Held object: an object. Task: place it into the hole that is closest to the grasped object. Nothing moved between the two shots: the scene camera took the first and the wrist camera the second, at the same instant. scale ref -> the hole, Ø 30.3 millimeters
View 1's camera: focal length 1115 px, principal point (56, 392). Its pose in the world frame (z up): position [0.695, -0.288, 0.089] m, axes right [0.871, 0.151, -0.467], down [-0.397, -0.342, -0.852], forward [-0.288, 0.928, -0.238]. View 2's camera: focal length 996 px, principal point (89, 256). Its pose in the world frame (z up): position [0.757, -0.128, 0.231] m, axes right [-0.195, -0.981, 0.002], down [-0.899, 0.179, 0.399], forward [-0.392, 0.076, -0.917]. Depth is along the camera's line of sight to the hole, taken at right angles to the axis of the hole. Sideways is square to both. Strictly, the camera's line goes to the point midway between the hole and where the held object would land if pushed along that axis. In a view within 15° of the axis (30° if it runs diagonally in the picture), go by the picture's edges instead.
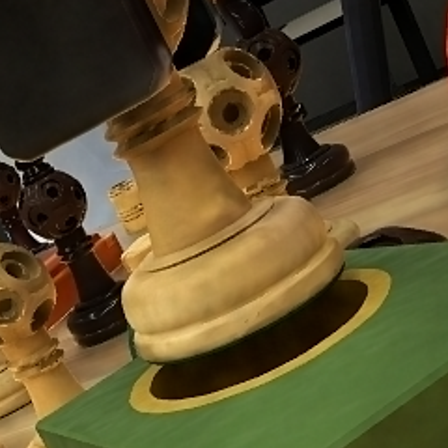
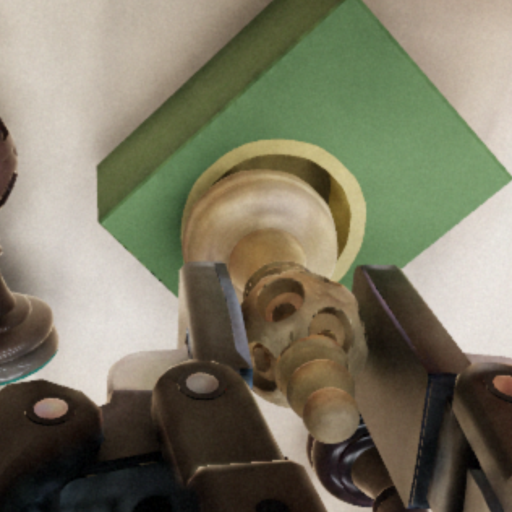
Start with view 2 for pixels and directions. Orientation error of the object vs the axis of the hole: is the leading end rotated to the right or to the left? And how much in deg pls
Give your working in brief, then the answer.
Leading end at (256, 238)
50 mm back along its center line: (309, 369)
If it were straight, that would be at (309, 368)
The difference has a component of 1.1 px to the left
At about 6.84 px/mm, that's 1.1 / 6.84 = 0.2 mm
Its tail end leans asin(0.2 / 50) = 0° that way
=> 0°
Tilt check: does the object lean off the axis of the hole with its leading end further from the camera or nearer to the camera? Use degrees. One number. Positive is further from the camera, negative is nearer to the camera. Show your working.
Leading end at (256, 238)
50 mm back along its center line: (309, 369)
If it were straight, that would be at (309, 368)
The difference has a component of 1.2 px further from the camera
At about 5.83 px/mm, that's 1.2 / 5.83 = 0.2 mm
Its tail end leans asin(0.2 / 50) = 0° that way
=> 0
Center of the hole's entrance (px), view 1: (255, 337)
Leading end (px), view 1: (242, 310)
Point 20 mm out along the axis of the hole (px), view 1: (187, 198)
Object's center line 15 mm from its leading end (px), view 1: (192, 208)
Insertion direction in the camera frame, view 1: [0.47, 0.85, 0.24]
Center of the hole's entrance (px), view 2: (273, 227)
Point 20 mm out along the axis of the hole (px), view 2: (292, 269)
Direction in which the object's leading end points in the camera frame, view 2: [0.00, -0.40, 0.91]
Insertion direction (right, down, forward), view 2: [0.00, -0.40, 0.92]
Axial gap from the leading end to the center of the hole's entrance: 3.0 mm
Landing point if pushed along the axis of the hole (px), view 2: (254, 232)
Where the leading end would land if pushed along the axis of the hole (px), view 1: (252, 330)
